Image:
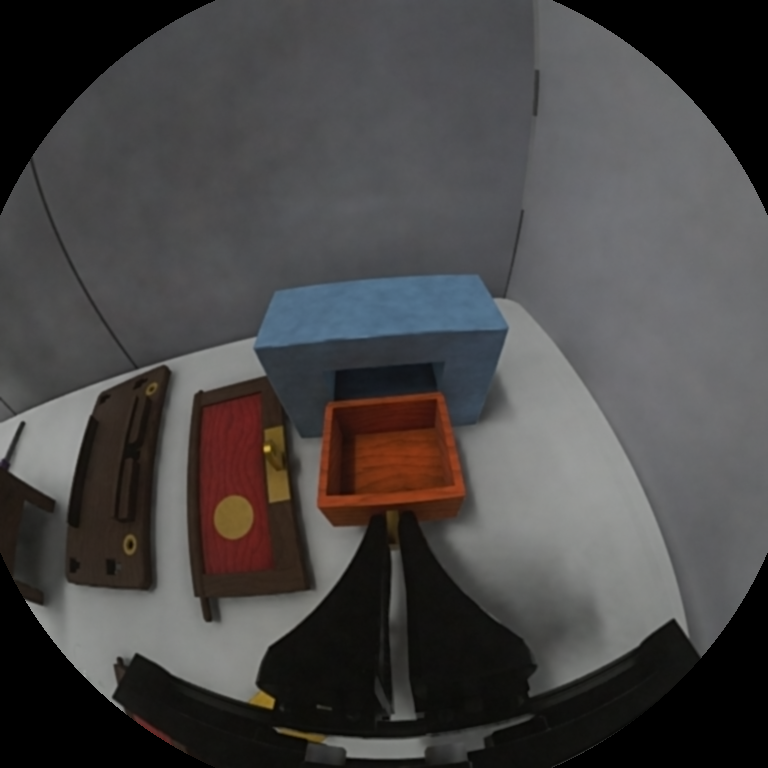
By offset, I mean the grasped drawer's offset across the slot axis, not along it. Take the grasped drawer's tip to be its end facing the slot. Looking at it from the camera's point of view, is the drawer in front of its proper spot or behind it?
behind

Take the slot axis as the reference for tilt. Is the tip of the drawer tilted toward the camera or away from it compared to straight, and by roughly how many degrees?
Away from the camera, 5°

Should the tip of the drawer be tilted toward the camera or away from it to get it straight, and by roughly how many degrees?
Toward the camera, 5°
